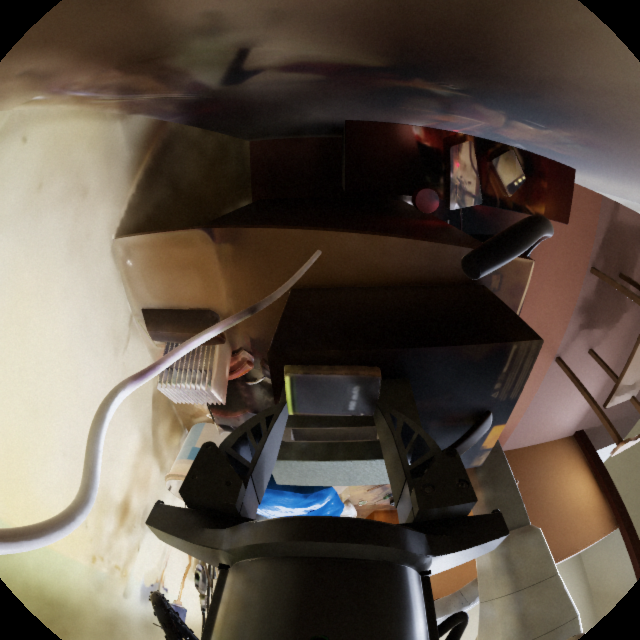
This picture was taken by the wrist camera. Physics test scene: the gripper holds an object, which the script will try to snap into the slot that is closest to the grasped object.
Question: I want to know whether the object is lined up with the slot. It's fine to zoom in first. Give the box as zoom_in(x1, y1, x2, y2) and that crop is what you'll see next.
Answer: zoom_in(240, 300, 400, 460)
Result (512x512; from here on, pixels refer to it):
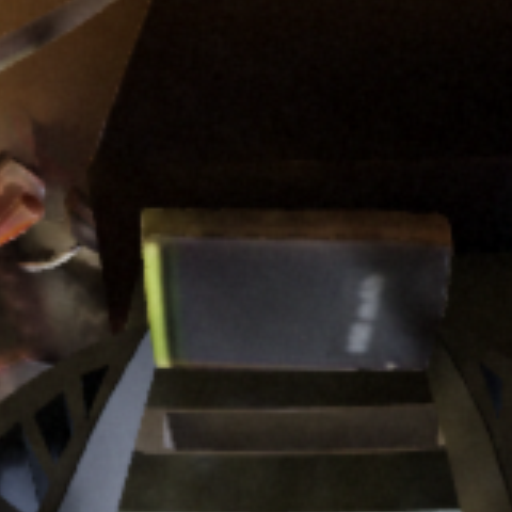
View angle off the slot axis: 37°
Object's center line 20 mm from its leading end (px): (292, 294)
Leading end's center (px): (295, 363)

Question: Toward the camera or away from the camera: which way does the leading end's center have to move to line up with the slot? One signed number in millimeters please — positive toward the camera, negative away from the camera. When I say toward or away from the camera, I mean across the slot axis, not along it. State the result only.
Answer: 1.9

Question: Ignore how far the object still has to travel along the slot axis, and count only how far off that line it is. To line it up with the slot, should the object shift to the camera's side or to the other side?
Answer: the camera's side
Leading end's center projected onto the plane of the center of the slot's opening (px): (300, 424)
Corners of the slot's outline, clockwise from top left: (165, 412), (443, 406), (448, 444), (159, 449)
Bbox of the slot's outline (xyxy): [159, 406, 448, 449]
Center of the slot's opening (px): (303, 431)
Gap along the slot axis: 20.7 mm
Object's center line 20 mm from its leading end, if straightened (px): (289, 293)
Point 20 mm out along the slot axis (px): (298, 372)
